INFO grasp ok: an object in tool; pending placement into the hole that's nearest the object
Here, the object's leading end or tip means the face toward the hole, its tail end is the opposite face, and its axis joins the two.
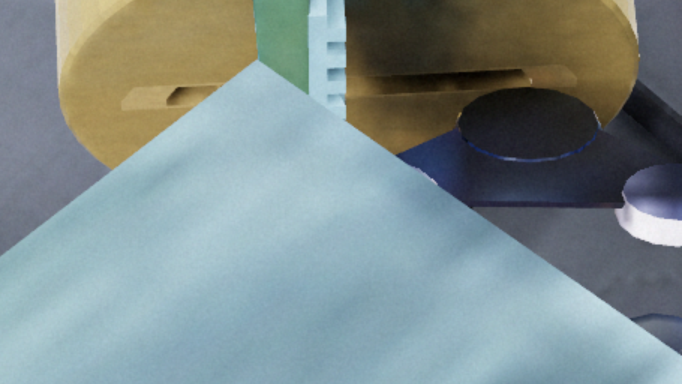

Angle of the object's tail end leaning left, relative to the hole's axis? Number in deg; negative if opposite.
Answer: +3

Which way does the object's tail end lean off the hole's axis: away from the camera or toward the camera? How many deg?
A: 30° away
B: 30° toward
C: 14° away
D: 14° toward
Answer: B

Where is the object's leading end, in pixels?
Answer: [527, 92]

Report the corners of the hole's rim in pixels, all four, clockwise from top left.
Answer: [165, 87], [532, 68], [531, 86], [167, 106]

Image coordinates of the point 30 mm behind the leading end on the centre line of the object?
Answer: [527, 230]

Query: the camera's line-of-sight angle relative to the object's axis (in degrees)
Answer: 32°

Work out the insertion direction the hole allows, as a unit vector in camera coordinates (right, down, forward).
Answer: [-0.04, -0.90, 0.44]

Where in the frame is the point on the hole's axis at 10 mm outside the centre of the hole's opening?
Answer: [353, 160]

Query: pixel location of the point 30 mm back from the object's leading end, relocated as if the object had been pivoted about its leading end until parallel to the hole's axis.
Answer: [547, 316]

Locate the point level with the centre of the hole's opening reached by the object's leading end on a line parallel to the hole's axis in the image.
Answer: [525, 69]
